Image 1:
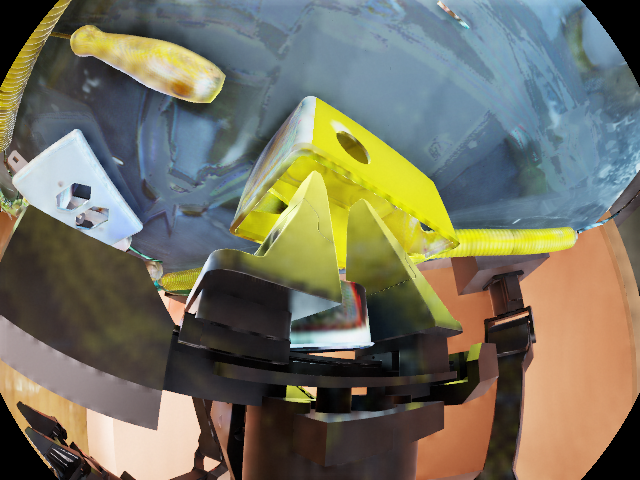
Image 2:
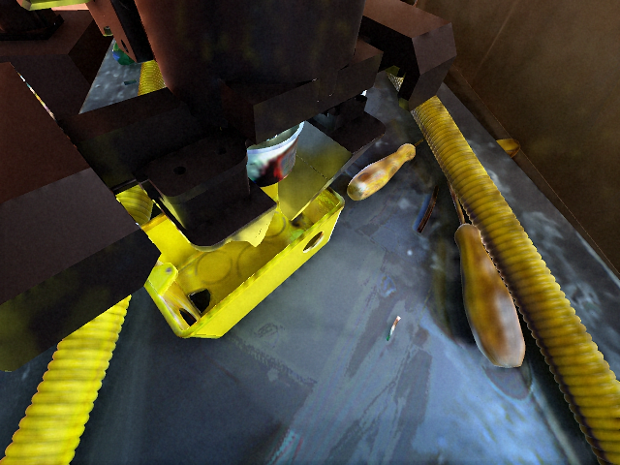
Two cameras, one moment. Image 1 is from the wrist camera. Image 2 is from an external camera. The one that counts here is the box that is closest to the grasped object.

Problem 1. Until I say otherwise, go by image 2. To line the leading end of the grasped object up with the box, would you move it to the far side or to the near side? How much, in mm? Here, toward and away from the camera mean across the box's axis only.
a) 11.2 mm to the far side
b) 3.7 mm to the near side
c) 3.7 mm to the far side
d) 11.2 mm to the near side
d
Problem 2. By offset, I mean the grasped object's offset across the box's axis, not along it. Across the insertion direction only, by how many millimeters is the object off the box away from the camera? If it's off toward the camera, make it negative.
+11.2 mm
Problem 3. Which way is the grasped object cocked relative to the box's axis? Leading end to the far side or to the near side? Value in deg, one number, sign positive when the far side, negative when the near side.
3
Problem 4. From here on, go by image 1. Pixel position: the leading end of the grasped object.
(319, 295)
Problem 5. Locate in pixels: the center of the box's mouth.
(355, 239)
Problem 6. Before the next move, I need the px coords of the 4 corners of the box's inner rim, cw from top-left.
(298, 151), (456, 245), (379, 277), (233, 232)
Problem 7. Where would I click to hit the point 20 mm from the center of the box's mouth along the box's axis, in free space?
(358, 276)
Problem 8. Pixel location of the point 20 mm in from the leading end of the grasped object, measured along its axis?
(321, 344)
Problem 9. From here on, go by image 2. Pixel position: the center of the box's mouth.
(239, 219)
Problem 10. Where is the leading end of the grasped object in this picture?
(255, 155)
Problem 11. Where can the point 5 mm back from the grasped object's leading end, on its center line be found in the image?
(254, 148)
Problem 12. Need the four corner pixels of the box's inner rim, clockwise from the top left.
(121, 241), (275, 147), (343, 200), (183, 332)
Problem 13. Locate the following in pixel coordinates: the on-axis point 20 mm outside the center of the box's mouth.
(231, 197)
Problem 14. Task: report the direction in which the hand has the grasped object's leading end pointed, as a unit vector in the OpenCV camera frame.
[-0.04, 0.46, 0.89]
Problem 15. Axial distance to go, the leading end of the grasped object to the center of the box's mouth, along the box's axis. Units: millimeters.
31.8 mm
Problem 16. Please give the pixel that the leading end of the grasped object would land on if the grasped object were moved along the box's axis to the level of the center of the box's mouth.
(264, 197)
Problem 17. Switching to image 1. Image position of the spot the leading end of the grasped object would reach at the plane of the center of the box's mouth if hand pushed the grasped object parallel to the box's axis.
(319, 229)
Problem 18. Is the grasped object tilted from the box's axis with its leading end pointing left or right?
left
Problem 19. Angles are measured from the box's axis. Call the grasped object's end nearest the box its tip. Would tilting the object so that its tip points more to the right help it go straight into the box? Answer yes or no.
yes
